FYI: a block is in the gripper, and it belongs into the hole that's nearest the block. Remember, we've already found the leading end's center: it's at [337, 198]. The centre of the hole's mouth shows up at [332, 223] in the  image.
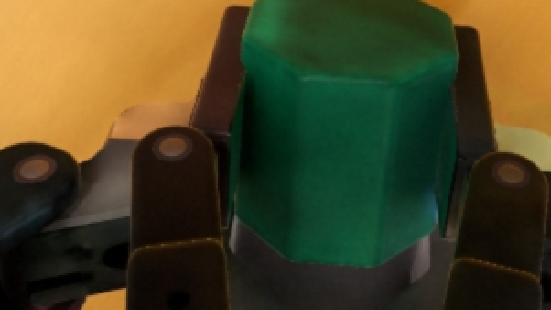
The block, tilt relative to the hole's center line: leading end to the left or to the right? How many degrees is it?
4° right
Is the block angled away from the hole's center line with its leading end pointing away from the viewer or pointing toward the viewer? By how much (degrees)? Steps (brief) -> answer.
If it were straight, the block would be seen about 40° from end-on
It's seen about 53° from end-on
Its rear end leans 53 - 40 = 13° away from the viewer, so its leading end points toward the viewer
Answer: 13° toward
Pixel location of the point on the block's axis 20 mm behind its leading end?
[344, 109]
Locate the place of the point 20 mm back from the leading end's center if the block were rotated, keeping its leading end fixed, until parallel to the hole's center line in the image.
[350, 125]
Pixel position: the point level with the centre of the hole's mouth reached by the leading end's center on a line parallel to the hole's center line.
[332, 223]
